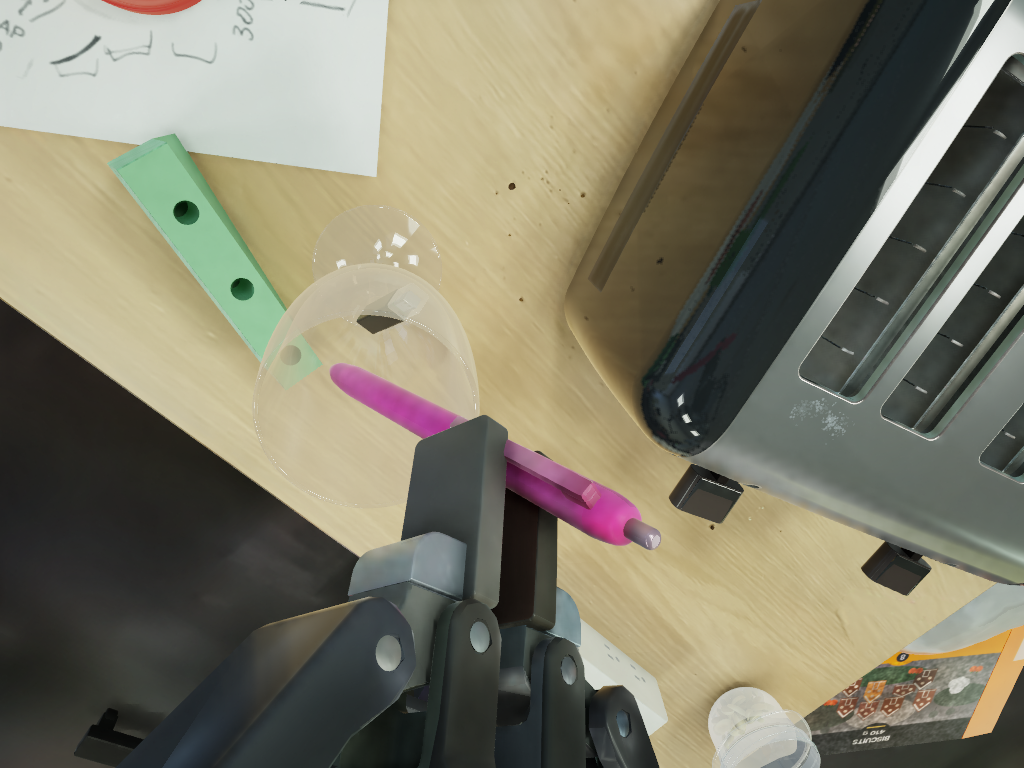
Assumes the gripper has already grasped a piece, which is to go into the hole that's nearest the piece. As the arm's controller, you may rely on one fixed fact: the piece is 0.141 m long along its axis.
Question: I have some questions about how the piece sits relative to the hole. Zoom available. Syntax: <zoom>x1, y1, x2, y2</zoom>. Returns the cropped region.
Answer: <zoom>130, 180, 420, 470</zoom>
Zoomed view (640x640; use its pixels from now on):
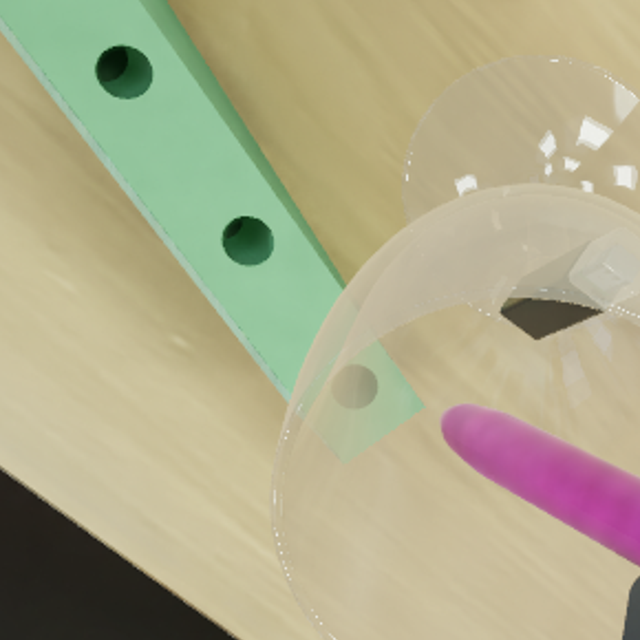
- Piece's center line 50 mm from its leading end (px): (602, 500)
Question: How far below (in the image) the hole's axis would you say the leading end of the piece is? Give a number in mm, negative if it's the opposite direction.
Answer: -3.8
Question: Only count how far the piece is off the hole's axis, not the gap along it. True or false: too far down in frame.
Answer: False
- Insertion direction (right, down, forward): [-0.56, -0.31, 0.77]
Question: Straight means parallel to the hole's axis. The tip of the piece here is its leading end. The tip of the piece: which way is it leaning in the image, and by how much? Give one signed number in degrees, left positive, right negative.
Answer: 3°
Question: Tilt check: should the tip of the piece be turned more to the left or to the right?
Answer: right
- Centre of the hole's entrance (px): (248, 241)
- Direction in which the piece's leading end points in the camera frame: [-0.59, -0.22, 0.77]
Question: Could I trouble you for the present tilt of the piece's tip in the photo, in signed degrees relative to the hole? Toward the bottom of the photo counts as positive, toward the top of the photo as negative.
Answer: +5°
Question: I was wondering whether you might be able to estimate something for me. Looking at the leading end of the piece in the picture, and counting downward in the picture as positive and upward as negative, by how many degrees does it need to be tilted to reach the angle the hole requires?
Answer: -5°
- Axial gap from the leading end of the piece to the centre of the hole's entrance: 144.5 mm
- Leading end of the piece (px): (448, 418)
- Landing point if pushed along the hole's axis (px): (223, 227)
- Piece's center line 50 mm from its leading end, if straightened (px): (589, 537)
